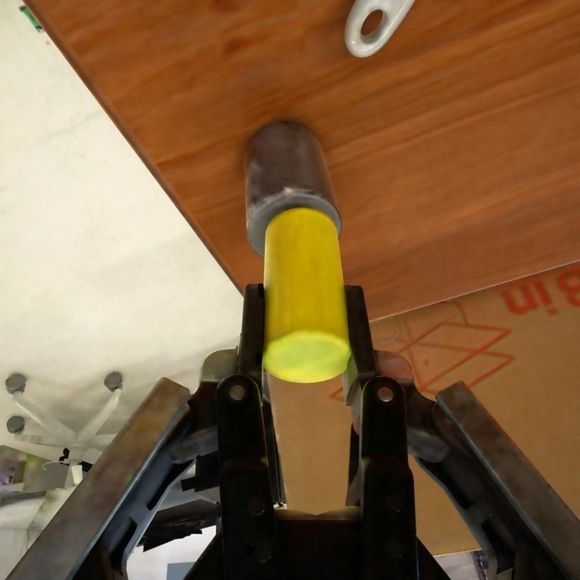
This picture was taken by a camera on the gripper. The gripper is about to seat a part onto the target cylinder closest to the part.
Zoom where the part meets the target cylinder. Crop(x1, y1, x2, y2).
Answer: crop(170, 90, 480, 400)
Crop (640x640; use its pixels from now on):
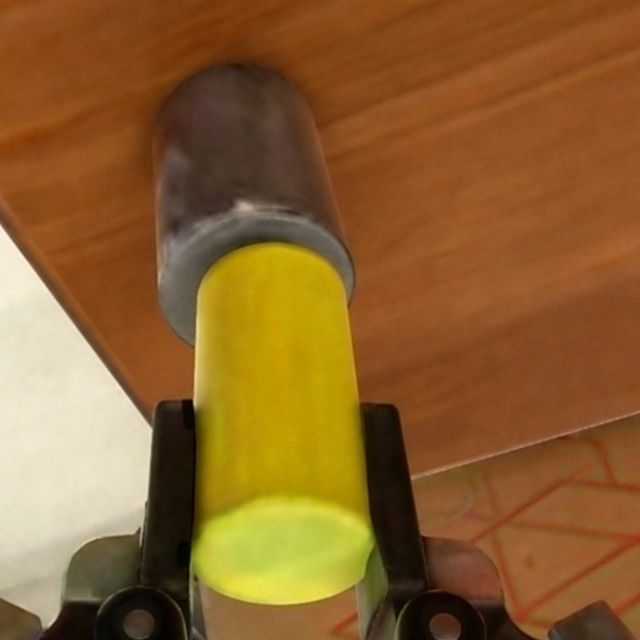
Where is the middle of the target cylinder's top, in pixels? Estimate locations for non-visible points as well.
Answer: (258, 294)
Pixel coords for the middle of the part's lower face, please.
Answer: (271, 299)
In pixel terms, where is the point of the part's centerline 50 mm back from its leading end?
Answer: (280, 505)
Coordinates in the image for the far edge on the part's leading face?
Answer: (279, 350)
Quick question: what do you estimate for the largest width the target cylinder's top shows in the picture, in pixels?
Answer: 199 px
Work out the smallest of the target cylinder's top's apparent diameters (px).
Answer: 151 px
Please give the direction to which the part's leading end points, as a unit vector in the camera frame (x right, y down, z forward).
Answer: [-0.01, -0.76, 0.65]
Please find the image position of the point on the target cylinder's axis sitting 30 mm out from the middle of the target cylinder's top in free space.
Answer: (274, 395)
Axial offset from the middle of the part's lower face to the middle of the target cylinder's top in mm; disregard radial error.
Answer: 12.1 mm
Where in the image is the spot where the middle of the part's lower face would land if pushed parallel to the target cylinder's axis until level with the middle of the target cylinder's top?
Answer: (264, 261)
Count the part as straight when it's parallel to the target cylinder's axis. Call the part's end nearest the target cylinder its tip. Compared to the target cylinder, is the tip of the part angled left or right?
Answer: Right.
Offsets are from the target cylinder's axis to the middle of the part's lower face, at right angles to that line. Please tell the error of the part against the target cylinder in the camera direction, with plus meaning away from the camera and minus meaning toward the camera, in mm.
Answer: -8.8 mm
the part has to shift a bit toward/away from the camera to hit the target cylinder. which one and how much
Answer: away, 8.8 mm
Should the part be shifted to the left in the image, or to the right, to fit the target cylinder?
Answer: It should be shifted to the left.
